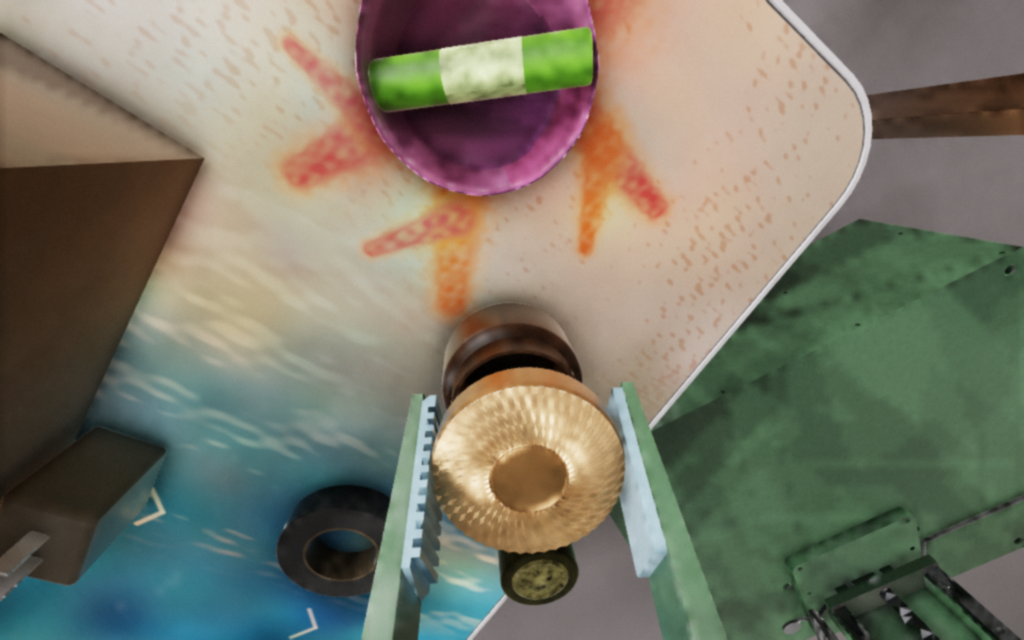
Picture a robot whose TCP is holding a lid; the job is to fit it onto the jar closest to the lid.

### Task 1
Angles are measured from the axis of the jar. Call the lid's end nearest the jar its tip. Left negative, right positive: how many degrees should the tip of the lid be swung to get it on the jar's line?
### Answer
-3°
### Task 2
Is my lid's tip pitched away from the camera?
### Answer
Yes.
